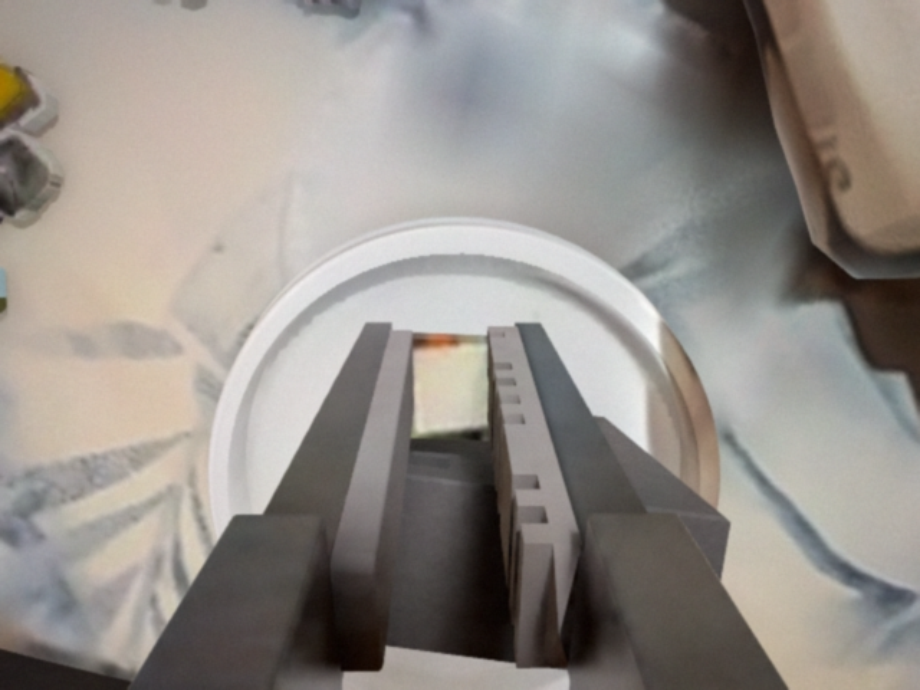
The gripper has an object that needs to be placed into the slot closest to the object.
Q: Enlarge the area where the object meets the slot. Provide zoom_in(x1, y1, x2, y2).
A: zoom_in(320, 270, 640, 590)
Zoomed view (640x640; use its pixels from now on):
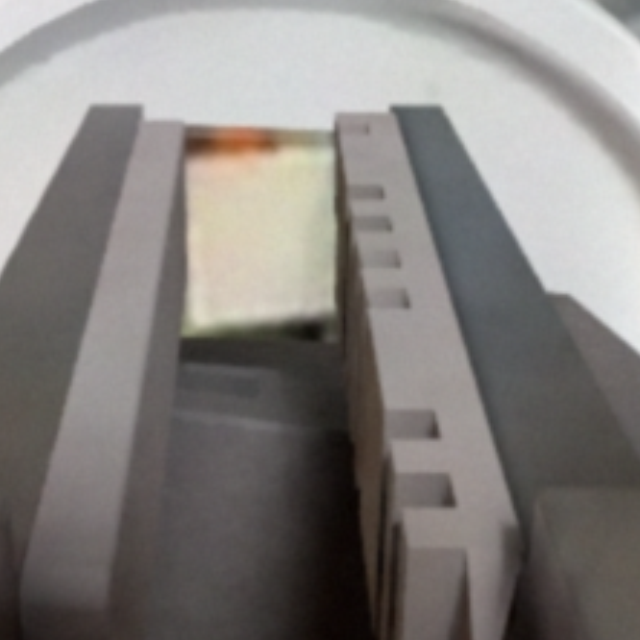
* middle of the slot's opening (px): (168, 377)
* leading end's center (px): (260, 328)
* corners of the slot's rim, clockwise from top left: (85, 356), (259, 379), (257, 398), (72, 374)
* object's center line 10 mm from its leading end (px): (267, 193)
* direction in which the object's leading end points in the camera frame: [-0.05, 0.97, 0.23]
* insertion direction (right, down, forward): [-0.13, 0.99, 0.07]
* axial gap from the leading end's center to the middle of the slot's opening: 4 mm
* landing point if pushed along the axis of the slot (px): (254, 377)

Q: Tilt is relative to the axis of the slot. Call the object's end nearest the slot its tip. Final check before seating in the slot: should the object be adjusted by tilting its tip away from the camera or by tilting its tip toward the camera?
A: It should be adjusted by tilting its tip 9° toward the camera.

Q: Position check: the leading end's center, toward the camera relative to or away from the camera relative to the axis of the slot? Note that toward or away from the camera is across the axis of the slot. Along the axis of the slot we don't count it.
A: away

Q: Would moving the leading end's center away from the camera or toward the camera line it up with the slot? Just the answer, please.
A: toward

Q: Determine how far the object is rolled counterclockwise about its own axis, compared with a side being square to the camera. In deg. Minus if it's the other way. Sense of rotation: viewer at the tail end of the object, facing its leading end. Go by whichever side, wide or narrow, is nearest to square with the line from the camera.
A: 1

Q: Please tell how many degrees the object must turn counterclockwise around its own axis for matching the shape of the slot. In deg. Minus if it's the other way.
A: -3

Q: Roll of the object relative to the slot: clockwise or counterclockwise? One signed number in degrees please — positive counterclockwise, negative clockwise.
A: 3

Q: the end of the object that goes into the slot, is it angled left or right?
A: right

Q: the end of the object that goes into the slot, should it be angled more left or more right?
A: left
